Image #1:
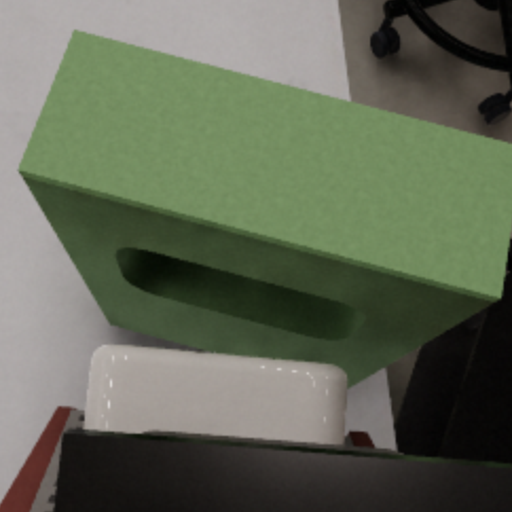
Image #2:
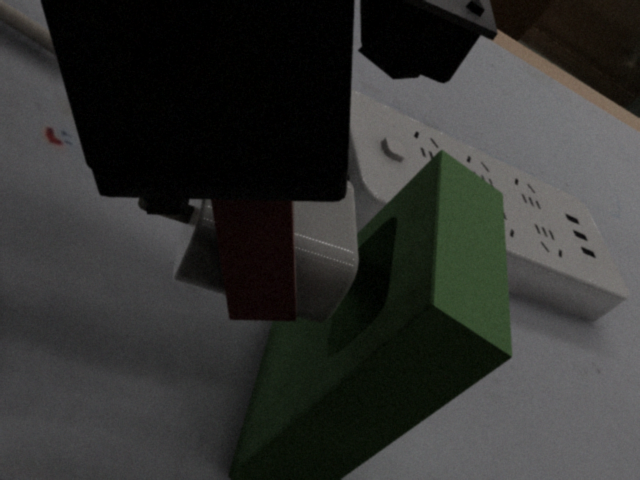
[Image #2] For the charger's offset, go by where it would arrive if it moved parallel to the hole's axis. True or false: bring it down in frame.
True
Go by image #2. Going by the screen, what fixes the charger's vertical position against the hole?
Bring it lower
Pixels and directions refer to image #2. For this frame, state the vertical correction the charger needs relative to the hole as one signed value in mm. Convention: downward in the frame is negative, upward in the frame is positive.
-4.9 mm
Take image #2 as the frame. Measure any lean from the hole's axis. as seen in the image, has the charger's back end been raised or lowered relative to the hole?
it's been lowered.
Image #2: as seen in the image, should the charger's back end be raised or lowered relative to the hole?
it should be raised.
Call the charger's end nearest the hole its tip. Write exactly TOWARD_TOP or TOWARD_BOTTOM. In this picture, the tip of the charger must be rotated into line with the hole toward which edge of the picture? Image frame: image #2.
TOWARD_BOTTOM
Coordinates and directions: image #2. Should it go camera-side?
No.
